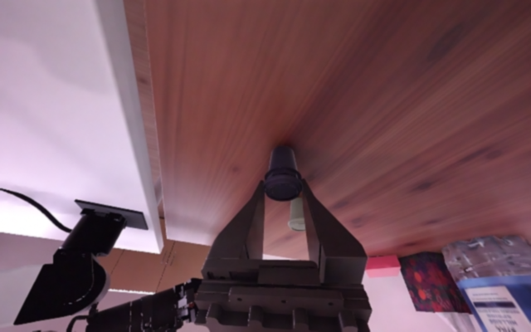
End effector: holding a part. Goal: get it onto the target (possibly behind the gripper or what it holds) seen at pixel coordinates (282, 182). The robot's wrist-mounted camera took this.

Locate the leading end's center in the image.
(282, 186)
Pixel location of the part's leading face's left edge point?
(263, 186)
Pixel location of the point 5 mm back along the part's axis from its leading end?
(282, 190)
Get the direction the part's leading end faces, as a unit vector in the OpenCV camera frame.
[0.05, -0.76, 0.65]
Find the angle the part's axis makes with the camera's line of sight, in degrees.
56
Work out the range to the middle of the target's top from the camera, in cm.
16.5 cm
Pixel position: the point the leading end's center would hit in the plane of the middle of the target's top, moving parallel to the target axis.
(282, 181)
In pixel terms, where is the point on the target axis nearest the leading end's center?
(282, 187)
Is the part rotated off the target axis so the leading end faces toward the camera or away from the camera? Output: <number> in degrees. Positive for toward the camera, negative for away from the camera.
-1
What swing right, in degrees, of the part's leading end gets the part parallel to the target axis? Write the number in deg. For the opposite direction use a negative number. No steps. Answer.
0
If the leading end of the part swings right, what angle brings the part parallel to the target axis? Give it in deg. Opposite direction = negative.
0
